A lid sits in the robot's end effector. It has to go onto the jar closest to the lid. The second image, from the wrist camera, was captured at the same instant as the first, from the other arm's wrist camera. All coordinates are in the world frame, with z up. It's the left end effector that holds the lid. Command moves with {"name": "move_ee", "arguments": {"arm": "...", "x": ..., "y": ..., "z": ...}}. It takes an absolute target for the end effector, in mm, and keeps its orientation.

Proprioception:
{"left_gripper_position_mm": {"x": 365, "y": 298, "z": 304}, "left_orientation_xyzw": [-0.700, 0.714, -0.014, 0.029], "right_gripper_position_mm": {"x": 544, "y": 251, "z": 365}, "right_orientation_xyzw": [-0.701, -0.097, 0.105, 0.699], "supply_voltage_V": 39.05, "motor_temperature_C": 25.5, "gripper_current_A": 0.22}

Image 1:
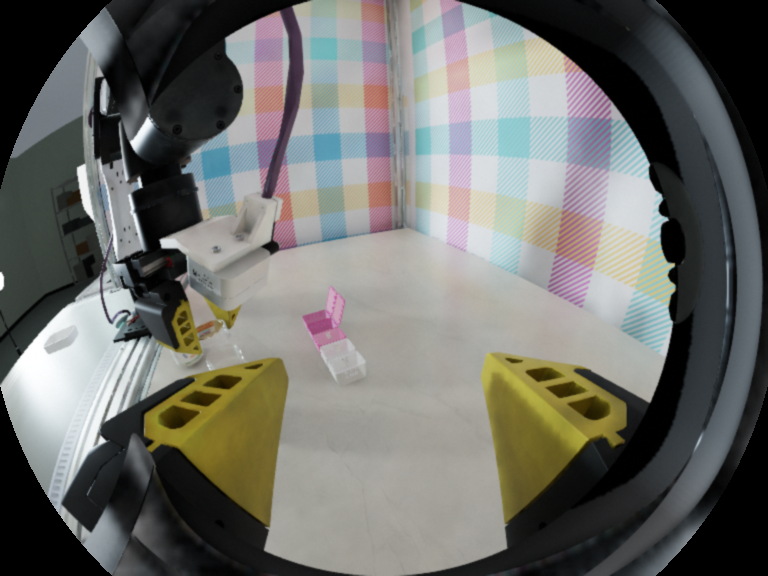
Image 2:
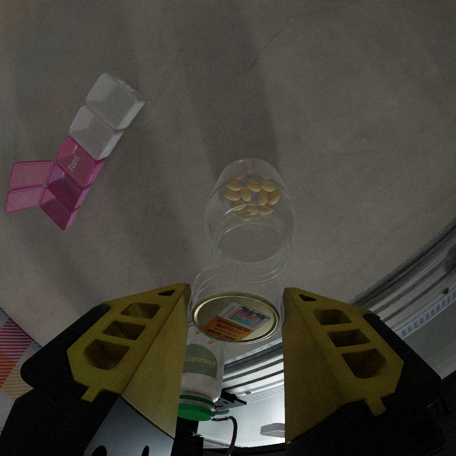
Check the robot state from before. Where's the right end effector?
{"x": 544, "y": 251, "z": 365}
